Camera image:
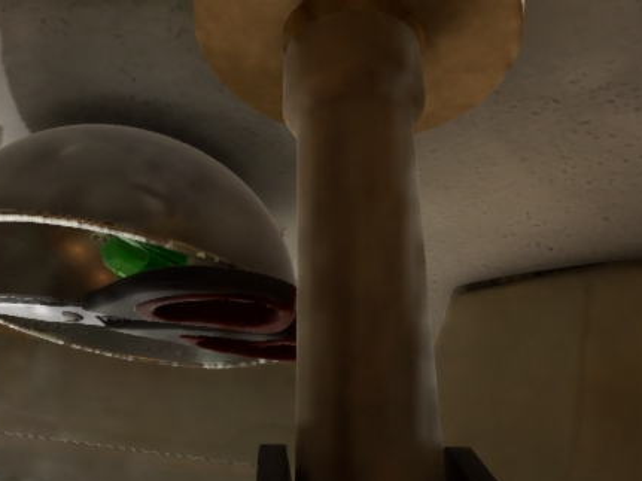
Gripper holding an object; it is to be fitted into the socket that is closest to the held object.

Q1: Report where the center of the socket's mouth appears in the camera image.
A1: [351, 45]
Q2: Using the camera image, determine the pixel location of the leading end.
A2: [351, 58]
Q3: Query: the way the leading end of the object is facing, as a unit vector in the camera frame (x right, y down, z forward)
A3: [0.00, -0.95, 0.30]
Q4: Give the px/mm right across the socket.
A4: 3.3
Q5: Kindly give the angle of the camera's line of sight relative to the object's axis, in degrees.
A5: 49°
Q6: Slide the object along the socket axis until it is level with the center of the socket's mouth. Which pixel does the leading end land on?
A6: [353, 40]
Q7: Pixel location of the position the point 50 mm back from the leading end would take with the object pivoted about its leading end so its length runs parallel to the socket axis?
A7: [331, 208]
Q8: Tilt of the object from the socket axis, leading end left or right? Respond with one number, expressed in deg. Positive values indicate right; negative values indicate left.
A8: -8
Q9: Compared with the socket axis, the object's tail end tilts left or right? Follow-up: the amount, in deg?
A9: right, 8°
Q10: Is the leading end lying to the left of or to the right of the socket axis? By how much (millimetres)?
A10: right, 0.3 mm
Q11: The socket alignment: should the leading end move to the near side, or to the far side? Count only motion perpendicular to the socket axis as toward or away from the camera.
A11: far side
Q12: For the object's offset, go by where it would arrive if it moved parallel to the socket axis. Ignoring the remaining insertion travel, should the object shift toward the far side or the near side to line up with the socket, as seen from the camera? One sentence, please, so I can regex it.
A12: It should shift toward the far side.
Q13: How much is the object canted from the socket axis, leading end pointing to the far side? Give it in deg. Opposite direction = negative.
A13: 1
